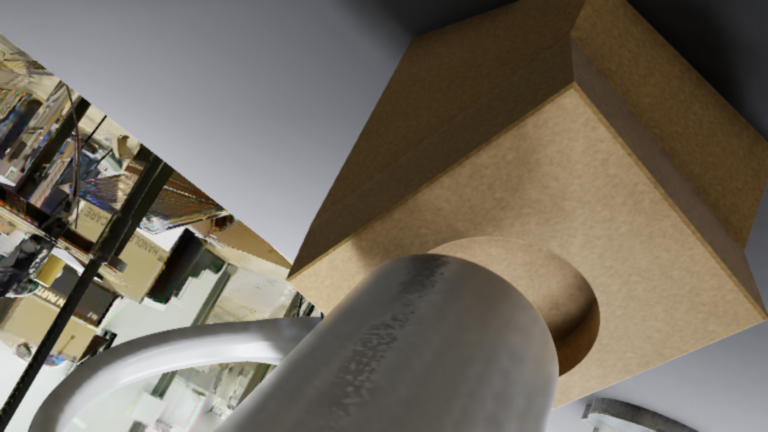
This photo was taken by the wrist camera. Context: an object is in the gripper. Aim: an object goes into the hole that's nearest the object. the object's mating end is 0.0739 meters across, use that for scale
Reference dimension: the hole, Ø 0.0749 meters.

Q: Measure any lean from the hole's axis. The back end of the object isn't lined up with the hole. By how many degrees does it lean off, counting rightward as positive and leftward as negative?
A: -13.1°
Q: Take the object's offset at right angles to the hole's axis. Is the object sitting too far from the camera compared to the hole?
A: No
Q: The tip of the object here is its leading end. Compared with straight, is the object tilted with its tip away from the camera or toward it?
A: It's tilted with its tip away from the camera.
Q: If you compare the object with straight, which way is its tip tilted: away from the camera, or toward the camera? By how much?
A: Away from the camera, 6.3 degrees
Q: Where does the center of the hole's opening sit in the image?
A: (493, 318)
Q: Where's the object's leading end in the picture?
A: (449, 346)
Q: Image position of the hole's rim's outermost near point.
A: (504, 237)
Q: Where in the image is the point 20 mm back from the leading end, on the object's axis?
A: (428, 384)
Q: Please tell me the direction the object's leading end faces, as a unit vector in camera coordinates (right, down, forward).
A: [0.40, -0.44, 0.81]
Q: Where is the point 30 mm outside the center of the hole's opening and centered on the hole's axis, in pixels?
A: (488, 380)
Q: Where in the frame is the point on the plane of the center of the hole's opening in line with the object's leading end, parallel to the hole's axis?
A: (457, 289)
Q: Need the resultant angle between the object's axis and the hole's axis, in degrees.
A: 14.5°
